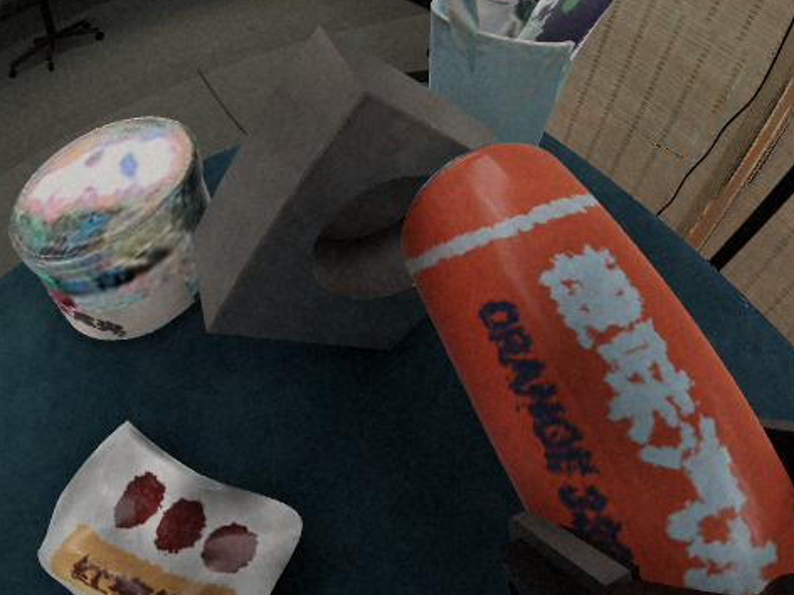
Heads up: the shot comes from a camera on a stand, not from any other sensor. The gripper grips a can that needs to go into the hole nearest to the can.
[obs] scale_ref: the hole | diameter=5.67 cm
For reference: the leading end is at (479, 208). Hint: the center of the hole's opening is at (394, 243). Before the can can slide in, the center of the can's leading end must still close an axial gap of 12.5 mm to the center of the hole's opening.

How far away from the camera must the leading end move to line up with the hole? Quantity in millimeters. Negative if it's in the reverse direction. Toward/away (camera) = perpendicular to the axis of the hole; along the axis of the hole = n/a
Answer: 9.2
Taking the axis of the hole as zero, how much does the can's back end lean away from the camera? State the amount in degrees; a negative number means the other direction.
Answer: -1
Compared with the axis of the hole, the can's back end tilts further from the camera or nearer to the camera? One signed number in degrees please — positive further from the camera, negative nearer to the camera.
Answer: -1
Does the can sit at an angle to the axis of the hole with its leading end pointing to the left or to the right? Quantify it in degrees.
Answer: 0°
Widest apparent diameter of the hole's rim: 171 px
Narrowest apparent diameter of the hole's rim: 107 px
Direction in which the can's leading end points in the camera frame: [-0.40, -0.79, 0.47]
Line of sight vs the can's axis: 52°
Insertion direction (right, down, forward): [-0.41, -0.79, 0.46]
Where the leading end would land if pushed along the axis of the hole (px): (461, 182)
